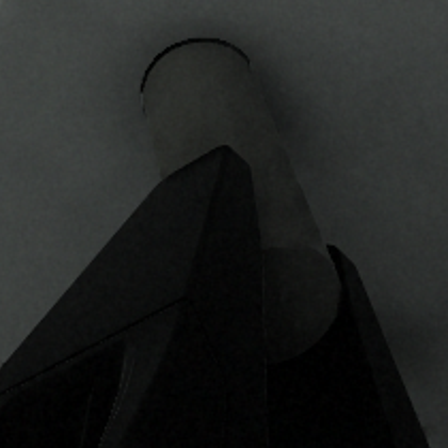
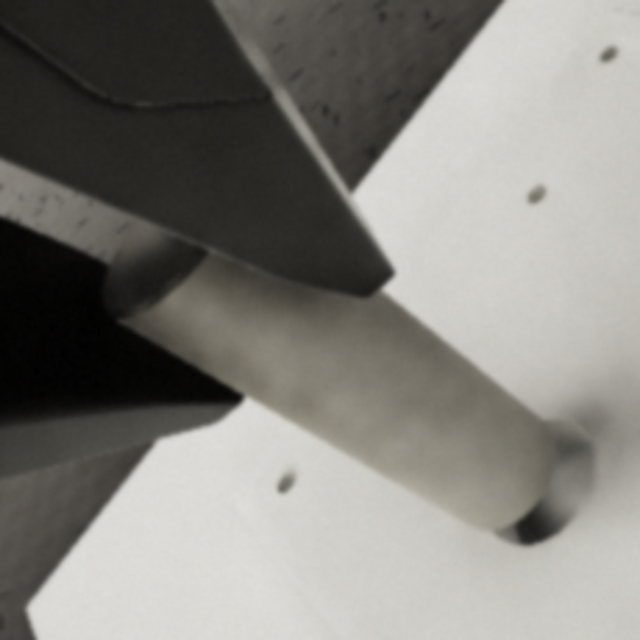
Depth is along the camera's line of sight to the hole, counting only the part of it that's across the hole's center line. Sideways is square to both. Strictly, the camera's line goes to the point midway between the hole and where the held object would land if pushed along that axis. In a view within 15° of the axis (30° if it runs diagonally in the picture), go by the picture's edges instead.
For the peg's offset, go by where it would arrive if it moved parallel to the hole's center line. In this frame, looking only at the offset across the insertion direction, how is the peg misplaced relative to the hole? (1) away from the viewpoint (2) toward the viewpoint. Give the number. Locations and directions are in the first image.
2
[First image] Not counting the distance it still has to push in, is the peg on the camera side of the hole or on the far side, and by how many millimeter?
On the camera side, 2.2 mm.
